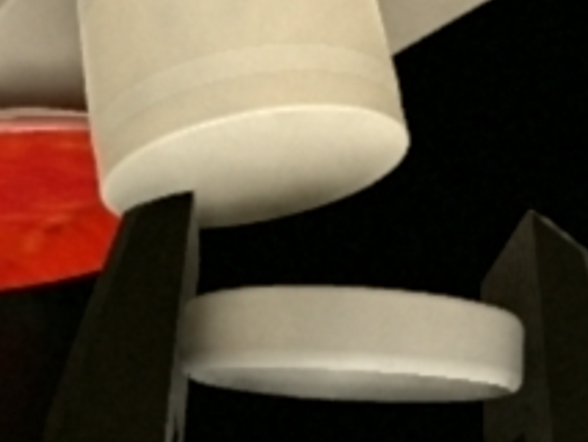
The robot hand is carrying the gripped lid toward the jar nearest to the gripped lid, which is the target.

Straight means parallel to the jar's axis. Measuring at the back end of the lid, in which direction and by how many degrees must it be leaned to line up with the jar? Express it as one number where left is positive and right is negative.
-15°
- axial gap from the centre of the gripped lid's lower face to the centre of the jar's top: 18.5 mm

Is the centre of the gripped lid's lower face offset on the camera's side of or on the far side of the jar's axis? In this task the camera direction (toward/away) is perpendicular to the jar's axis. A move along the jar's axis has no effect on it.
far side

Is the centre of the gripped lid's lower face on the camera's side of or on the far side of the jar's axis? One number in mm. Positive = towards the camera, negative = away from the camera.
-11.3
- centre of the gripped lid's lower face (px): x=352, y=321
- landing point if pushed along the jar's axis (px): x=324, y=191
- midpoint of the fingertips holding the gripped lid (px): x=353, y=236
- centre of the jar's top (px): x=256, y=177
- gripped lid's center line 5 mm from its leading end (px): x=350, y=358
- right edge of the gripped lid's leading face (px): x=519, y=328

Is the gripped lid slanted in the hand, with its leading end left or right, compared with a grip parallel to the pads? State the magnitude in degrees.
0 deg
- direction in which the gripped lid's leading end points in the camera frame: [0.04, -0.96, 0.27]

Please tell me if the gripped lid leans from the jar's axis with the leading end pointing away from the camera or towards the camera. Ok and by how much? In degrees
0 deg
